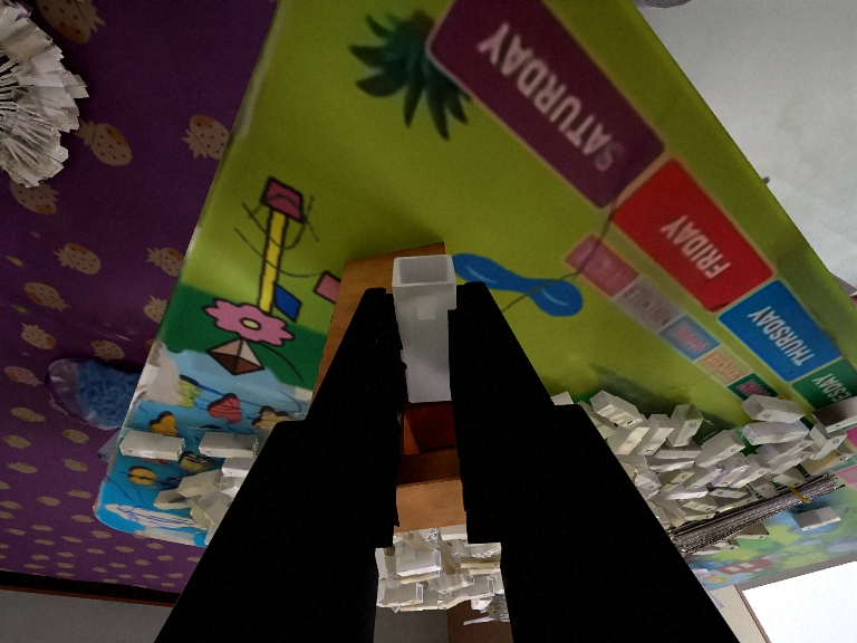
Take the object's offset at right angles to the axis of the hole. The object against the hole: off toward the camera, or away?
away
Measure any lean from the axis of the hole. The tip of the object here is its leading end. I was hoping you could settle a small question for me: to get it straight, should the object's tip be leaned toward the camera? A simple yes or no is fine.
No
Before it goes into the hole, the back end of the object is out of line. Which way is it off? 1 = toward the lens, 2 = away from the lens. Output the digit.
2
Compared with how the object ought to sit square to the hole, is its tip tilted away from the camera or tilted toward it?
Toward it
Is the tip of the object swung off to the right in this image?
No.
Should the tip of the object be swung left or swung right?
It should be swung right.
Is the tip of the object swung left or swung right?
It's swung left.
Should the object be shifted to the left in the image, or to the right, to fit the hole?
It should be shifted to the left.
